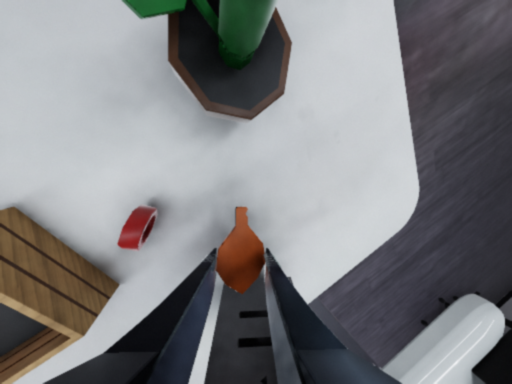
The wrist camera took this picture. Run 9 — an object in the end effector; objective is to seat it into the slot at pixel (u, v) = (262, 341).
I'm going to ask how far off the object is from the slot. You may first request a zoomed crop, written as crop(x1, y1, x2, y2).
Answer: crop(150, 144, 390, 384)
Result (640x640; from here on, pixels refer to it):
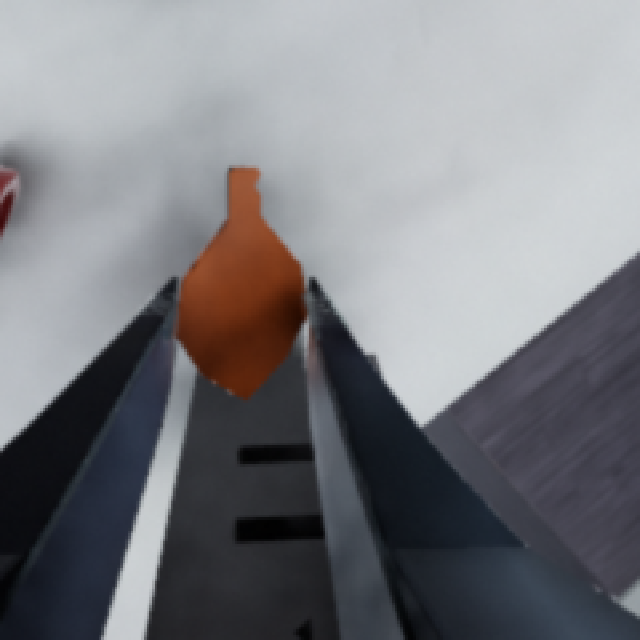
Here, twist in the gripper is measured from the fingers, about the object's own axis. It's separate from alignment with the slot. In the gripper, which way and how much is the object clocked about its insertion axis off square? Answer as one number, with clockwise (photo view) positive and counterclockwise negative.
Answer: -18°
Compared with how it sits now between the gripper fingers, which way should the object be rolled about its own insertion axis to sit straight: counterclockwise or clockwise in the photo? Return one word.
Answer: clockwise
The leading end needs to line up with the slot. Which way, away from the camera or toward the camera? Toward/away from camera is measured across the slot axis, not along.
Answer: Toward
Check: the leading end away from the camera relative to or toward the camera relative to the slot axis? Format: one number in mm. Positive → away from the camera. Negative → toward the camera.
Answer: +11.0
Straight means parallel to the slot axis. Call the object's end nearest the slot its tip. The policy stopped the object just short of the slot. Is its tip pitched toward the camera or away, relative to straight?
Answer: Its tip is pitched toward the camera.
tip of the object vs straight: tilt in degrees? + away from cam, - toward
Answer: -14°
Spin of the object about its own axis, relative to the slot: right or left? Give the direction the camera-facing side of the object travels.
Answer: Right
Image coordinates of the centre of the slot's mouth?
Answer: (299, 527)
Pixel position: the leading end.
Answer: (245, 397)
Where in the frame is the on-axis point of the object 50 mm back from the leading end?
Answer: (243, 198)
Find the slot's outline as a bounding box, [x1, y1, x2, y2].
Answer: [232, 512, 366, 543]
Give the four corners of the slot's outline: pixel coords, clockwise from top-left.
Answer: (233, 518), (362, 512), (366, 535), (232, 543)
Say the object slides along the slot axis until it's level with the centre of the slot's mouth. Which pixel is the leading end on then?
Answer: (248, 479)
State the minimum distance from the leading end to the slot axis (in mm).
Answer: 16.7 mm
